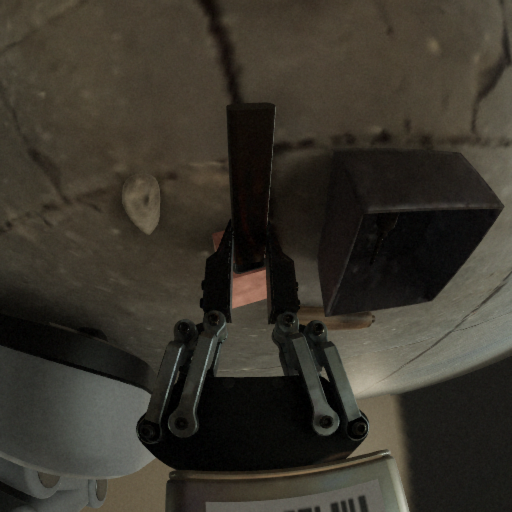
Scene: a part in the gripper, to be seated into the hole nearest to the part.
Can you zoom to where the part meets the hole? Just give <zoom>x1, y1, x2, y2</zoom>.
<zoom>190, 160, 330, 300</zoom>
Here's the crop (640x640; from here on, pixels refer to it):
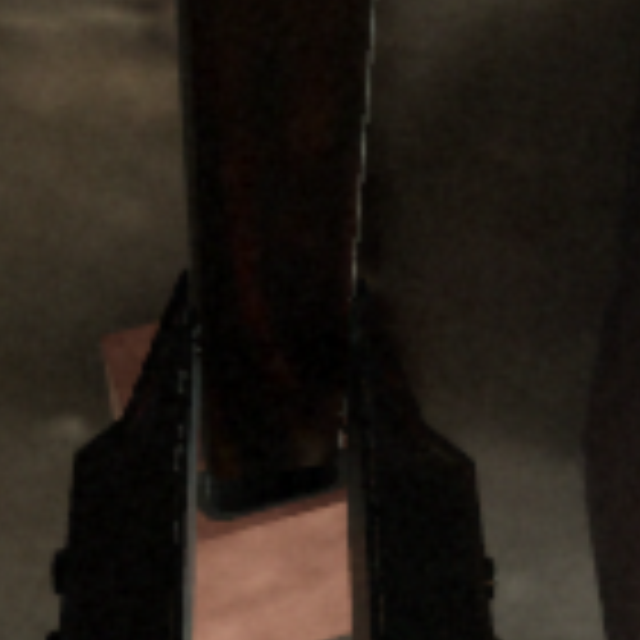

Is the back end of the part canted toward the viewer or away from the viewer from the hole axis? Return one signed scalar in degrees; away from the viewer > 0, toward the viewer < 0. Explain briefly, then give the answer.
If it were straight, the part would be seen about 36° from end-on
It's seen about 37° from end-on
Its back end leans 37 - 36 = 1° away from the viewer, so its leading end points toward the viewer
=> +1

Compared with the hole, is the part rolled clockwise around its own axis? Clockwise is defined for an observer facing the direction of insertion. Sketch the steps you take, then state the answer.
Across its leading end, its midline runs from (202, 461) to (338, 439)
Matched to the hole, that would run from (204, 467) to (336, 433)
So it's rolled about 6° clockwise
=> yes

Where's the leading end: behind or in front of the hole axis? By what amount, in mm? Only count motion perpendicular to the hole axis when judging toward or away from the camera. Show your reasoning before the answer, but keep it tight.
Leading end at (271, 450), hole at (273, 478)
Gap along the axis ≈ 13.3 mm
Pushed straight in, it lands at (272, 501)
Its miss has a component of 22.9 px toward the viewer
Scale that way ≈ 5.41 px/mm
Offset = 22.9 / 5.41 = 4.2 mm
=> 4.2 mm in front

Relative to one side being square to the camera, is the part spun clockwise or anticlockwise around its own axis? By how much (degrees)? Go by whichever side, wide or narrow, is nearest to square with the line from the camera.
12° anticlockwise

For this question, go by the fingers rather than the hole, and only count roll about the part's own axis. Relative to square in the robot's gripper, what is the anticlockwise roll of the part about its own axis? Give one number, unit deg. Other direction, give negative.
+11

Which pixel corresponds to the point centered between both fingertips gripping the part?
(271, 277)

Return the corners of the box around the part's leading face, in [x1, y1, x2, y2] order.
[201, 421, 340, 480]

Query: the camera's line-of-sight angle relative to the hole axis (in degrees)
35

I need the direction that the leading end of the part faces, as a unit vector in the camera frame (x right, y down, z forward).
[-0.03, 0.61, 0.79]

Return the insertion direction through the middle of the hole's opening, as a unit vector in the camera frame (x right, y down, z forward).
[-0.01, 0.60, 0.80]

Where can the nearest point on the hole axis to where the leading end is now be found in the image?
(272, 426)

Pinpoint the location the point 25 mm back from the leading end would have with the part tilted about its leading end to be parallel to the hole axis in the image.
(270, 334)
